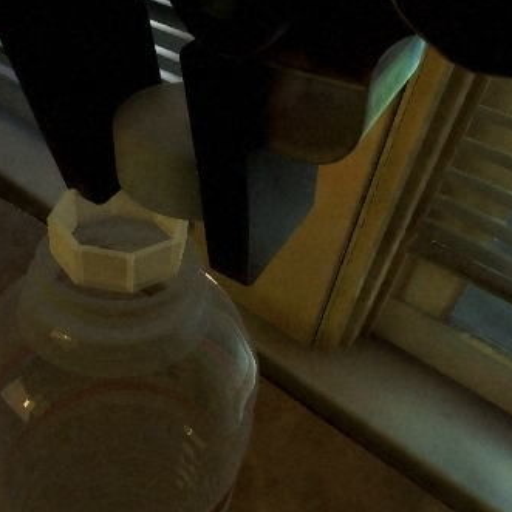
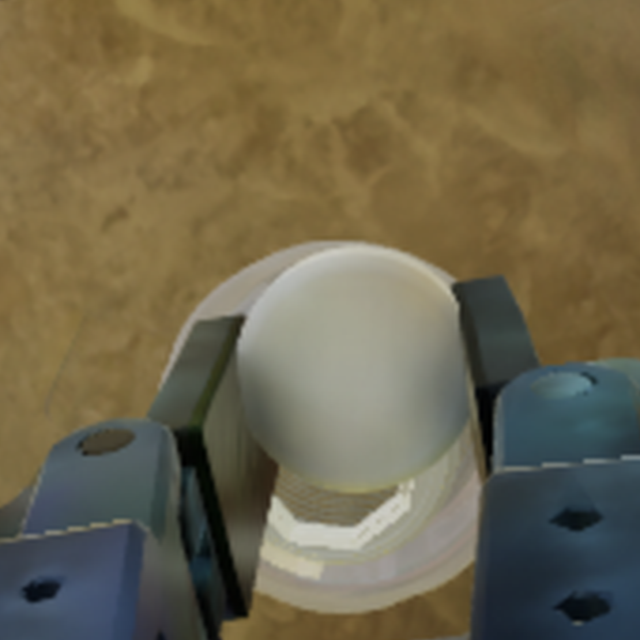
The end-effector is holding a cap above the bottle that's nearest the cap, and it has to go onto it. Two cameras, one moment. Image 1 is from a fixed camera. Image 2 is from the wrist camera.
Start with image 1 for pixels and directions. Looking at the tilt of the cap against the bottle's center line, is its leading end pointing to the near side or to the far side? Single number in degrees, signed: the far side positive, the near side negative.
3
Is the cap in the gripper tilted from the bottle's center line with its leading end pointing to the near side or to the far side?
Far side
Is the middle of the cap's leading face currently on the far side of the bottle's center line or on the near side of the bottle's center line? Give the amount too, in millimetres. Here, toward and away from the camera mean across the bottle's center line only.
Far side, 6.4 mm
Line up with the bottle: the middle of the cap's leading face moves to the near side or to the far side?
Near side
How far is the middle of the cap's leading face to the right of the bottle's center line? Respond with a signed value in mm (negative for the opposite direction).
12.6
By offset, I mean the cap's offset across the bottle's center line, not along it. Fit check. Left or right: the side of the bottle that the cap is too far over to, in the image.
Right
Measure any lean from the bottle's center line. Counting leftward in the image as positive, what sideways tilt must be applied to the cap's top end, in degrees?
-6°
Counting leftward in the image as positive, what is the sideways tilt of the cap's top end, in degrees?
6°
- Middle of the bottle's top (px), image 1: [121, 214]
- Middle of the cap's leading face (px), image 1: [200, 171]
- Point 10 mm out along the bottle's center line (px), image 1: [122, 162]
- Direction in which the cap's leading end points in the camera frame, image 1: [-0.09, 0.73, 0.68]
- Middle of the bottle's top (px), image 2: [330, 466]
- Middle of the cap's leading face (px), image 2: [358, 361]
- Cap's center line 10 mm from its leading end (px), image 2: [355, 376]
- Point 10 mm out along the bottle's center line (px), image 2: [327, 478]
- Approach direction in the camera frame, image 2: [-0.02, 0.02, 1.00]
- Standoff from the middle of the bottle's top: 6.1 mm
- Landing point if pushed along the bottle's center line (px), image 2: [359, 359]
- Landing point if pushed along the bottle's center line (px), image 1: [197, 200]
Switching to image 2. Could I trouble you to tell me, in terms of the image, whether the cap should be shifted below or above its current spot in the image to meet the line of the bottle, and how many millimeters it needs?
Below, 13.7 mm
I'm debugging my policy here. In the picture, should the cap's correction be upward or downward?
Downward
